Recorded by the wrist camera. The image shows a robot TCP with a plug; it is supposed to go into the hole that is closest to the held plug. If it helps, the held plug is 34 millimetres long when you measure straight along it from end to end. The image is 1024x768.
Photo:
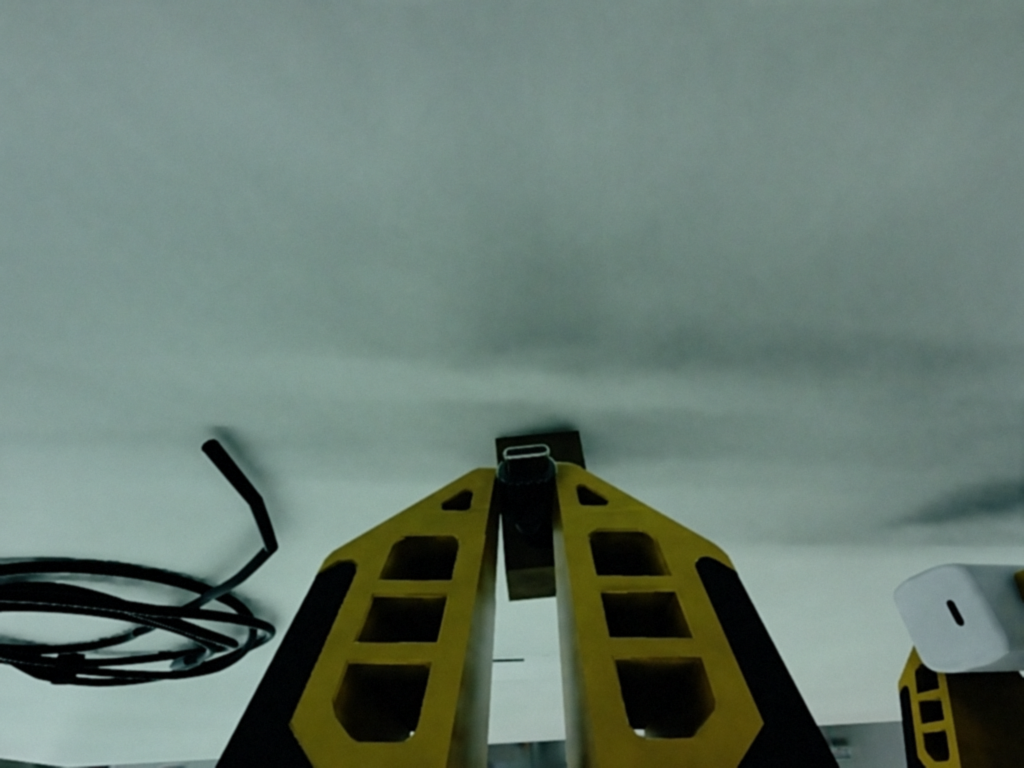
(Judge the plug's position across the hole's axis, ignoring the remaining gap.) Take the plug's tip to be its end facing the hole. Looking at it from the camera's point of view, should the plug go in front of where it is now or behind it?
behind
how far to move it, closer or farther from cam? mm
farther, 3.8 mm
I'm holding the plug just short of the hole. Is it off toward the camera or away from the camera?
It's off toward the camera.
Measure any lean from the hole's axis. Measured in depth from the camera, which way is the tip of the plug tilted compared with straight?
Away from the camera
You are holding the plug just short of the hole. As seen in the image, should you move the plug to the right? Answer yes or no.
Yes
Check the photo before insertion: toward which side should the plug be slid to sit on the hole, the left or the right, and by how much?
The right, 5.5 mm
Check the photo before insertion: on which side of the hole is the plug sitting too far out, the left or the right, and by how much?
The left, 5.5 mm
